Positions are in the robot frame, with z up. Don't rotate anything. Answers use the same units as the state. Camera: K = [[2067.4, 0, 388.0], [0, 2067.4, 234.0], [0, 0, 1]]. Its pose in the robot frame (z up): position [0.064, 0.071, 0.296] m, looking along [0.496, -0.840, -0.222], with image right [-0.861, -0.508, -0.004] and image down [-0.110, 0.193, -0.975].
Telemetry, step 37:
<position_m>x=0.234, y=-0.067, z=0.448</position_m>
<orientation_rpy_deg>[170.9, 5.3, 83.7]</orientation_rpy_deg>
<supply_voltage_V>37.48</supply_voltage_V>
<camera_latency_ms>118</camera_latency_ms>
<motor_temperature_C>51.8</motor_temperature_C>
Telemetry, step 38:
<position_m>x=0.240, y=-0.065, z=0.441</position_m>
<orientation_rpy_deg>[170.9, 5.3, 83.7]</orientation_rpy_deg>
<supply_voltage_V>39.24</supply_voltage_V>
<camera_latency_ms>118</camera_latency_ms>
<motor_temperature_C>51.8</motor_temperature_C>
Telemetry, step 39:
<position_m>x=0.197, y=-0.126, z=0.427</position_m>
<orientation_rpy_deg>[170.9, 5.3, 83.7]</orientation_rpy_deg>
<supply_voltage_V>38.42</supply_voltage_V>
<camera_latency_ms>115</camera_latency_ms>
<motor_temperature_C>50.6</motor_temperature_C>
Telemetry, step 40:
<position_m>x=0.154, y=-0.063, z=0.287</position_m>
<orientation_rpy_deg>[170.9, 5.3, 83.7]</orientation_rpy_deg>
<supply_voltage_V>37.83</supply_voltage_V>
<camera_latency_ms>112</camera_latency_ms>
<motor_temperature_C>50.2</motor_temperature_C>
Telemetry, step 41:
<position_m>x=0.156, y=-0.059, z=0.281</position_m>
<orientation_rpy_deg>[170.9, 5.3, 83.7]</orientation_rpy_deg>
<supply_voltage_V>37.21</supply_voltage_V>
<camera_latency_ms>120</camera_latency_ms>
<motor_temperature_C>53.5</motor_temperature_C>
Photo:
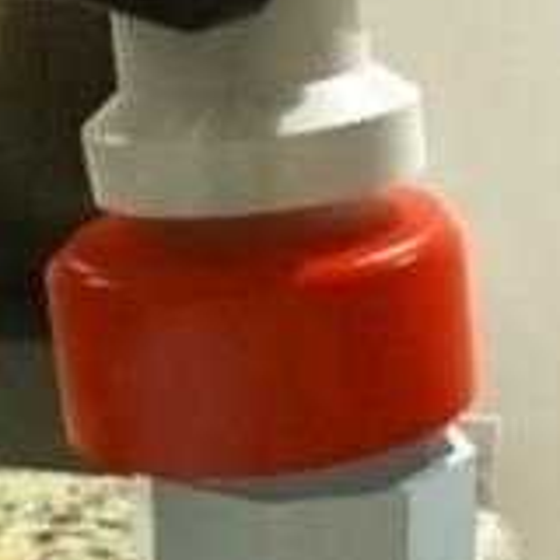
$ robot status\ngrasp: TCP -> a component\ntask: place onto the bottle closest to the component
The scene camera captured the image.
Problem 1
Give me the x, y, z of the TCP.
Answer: x=0.156, y=-0.059, z=0.281
